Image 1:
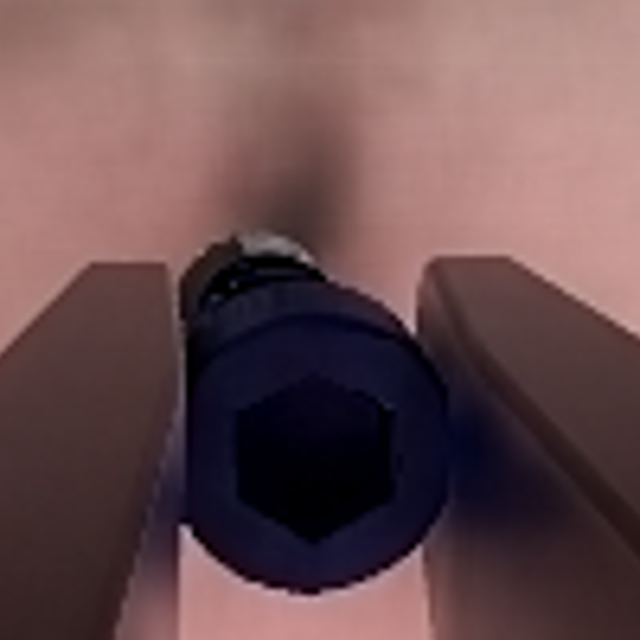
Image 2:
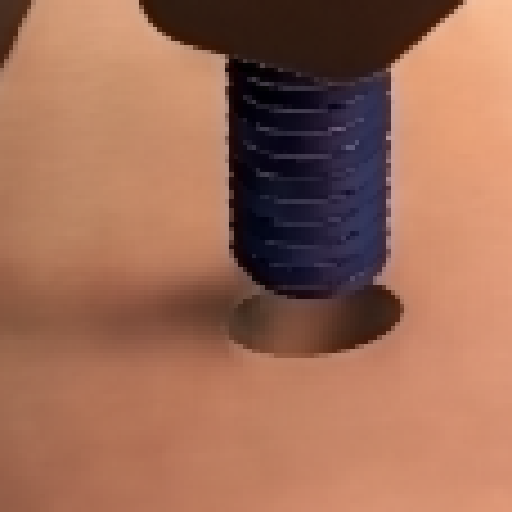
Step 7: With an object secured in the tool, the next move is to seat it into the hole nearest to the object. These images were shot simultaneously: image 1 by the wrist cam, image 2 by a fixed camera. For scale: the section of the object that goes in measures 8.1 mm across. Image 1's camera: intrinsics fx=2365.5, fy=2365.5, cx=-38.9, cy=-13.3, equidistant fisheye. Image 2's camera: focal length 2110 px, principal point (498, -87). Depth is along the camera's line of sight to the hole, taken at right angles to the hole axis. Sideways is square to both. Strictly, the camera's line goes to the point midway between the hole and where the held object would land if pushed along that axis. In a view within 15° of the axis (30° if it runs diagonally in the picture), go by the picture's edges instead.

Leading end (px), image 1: (267, 322)
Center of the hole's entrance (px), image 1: (251, 314)
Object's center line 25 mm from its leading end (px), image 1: (307, 436)
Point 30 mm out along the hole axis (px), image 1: (448, 391)
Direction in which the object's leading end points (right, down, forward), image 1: [0.06, -0.06, 1.00]
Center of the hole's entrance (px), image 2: (313, 313)
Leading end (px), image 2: (309, 253)
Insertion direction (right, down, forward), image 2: [0.06, 0.96, 0.26]
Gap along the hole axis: 3.4 mm
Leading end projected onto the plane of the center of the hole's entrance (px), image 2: (315, 314)
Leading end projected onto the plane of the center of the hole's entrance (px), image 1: (249, 315)
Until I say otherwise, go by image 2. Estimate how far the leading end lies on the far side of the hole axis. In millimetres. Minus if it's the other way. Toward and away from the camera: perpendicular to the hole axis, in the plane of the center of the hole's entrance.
-0.1
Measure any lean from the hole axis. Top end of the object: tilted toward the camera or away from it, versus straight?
Toward
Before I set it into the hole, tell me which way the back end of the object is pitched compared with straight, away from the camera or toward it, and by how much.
Toward the camera by 13°
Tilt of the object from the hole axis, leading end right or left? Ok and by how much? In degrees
Left, 4°
